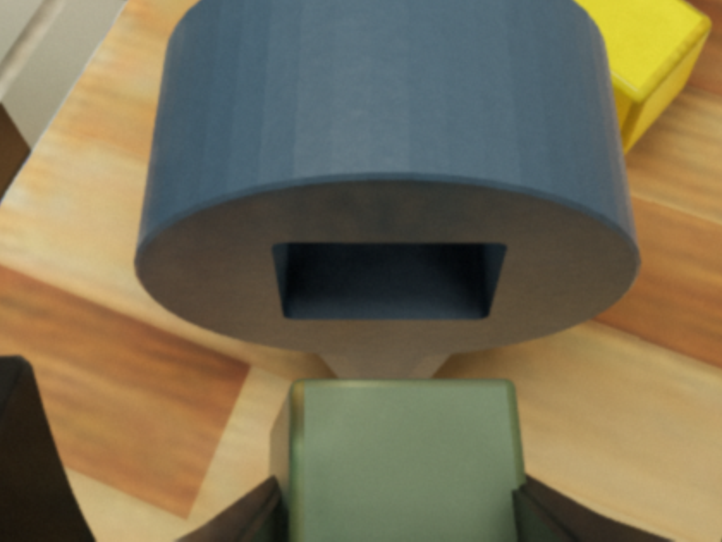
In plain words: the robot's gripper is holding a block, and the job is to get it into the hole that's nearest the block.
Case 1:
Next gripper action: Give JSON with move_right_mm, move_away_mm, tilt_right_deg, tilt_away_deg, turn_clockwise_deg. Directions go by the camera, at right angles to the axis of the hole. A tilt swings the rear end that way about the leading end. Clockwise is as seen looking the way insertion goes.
{"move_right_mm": 0.3, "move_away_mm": 1.8, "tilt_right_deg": -2, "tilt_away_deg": -2, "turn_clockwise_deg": -9}
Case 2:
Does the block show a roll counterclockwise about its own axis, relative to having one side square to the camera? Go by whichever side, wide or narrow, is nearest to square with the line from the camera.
no
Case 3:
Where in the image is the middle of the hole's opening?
[387, 284]
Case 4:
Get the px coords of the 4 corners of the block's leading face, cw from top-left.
[289, 375], [517, 376], [465, 425], [269, 425]
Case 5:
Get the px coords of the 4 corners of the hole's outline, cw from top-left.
[268, 242], [508, 242], [488, 319], [284, 319]
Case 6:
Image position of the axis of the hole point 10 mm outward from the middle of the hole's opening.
[387, 353]
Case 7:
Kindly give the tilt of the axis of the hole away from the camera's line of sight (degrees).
71°
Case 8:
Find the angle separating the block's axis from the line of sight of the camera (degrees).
78°
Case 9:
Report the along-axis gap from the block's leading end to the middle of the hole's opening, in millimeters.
17 mm
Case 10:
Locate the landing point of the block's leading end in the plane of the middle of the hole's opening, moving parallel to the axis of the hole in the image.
[385, 280]
